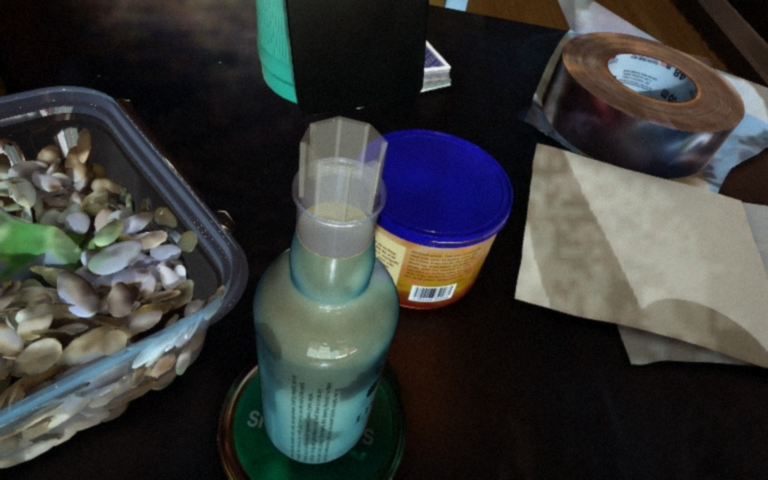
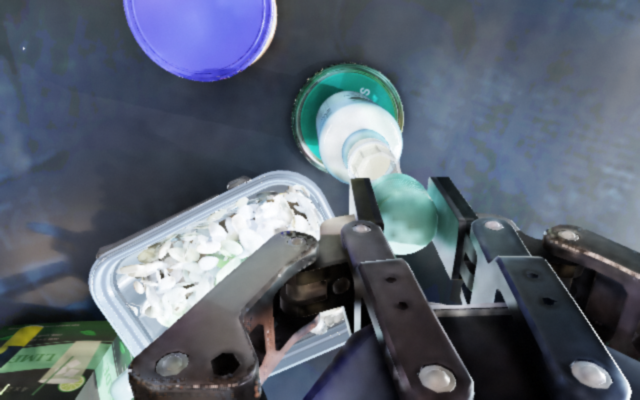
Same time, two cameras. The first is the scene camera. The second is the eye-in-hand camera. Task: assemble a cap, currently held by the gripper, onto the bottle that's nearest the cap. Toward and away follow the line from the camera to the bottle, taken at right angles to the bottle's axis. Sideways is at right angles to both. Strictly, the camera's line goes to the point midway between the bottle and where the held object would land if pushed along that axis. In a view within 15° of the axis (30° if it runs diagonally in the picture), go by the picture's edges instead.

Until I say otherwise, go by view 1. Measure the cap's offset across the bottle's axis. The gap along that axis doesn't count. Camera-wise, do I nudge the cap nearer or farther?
farther

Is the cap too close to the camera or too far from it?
Too close

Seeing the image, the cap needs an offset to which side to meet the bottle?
The right

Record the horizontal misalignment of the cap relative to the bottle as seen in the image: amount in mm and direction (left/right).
5.0 mm left

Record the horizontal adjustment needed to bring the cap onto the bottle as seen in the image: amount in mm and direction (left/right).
5.0 mm right

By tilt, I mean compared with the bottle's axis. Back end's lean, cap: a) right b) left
b

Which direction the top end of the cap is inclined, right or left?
It is inclined to the left.

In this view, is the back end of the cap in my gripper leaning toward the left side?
Yes
